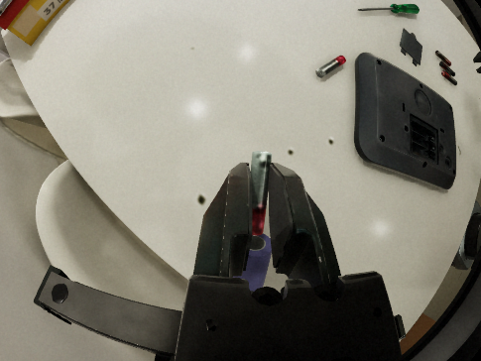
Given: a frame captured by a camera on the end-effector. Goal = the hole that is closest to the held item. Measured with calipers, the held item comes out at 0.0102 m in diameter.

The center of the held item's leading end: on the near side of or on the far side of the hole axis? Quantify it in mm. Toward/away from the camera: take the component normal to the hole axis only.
0.2 mm to the near side
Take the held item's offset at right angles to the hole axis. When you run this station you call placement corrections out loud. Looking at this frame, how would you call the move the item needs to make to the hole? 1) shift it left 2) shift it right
2
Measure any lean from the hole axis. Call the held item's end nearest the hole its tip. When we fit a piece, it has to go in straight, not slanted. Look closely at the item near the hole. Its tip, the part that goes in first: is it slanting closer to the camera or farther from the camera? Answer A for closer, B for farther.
A
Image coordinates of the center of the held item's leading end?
(253, 234)
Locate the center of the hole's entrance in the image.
(253, 242)
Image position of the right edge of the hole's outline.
(264, 244)
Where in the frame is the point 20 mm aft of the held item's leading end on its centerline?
(257, 198)
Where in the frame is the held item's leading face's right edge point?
(262, 235)
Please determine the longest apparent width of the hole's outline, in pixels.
21
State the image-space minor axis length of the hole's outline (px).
13
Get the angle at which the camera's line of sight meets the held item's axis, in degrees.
70.1
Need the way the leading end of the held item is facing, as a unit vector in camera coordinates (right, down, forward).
[-0.09, 0.99, 0.08]
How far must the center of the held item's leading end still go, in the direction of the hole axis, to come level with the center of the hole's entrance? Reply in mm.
5.6 mm
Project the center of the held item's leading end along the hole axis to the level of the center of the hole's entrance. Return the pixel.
(252, 242)
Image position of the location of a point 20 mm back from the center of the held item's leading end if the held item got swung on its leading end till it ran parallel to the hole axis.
(257, 202)
